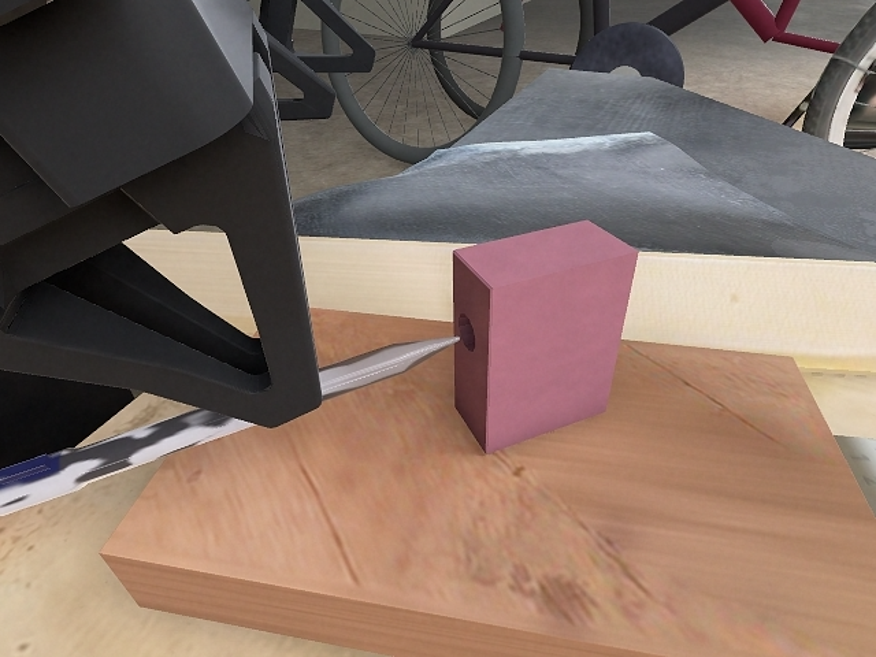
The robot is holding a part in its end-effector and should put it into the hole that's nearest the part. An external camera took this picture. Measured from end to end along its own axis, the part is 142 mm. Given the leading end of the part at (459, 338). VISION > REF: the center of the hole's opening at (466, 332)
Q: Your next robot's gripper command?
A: Tilt the part's rear end 3 degrees up in the image and 14 degrees closer to the camera, pivoting on its leading end. Shift the part 6.3 mm farther from the camera. Then slide it straight in.
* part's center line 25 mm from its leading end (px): (365, 369)
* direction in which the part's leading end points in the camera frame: [0.95, -0.32, 0.07]
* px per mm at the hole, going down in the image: 3.7
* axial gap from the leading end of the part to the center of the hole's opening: 4.7 mm
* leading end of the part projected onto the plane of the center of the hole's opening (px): (475, 333)
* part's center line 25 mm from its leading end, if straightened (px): (364, 364)
